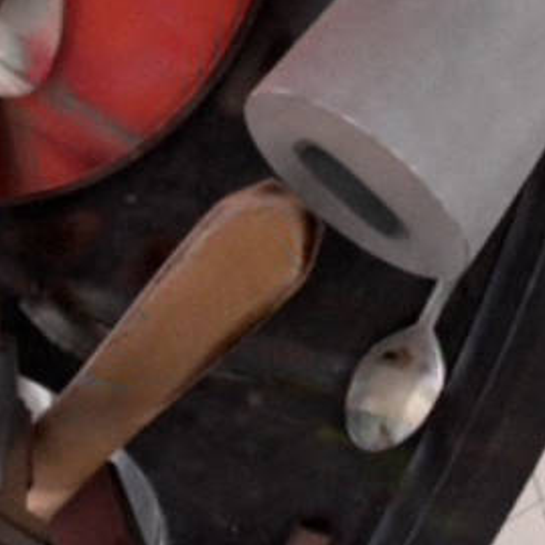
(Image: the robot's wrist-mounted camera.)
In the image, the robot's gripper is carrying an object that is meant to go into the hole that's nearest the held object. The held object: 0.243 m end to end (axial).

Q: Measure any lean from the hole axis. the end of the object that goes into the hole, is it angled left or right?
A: right

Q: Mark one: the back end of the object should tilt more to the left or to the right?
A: right

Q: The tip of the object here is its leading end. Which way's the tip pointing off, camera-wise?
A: Toward the camera.

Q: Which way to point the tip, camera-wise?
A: Away from the camera.

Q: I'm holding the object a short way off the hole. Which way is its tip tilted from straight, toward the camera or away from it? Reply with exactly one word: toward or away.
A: toward

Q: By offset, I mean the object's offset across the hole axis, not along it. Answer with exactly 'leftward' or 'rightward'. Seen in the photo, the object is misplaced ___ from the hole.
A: leftward

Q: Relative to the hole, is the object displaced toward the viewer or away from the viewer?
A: Away from the viewer

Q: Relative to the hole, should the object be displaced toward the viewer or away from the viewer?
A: Toward the viewer

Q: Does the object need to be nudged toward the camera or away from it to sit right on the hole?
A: Toward it
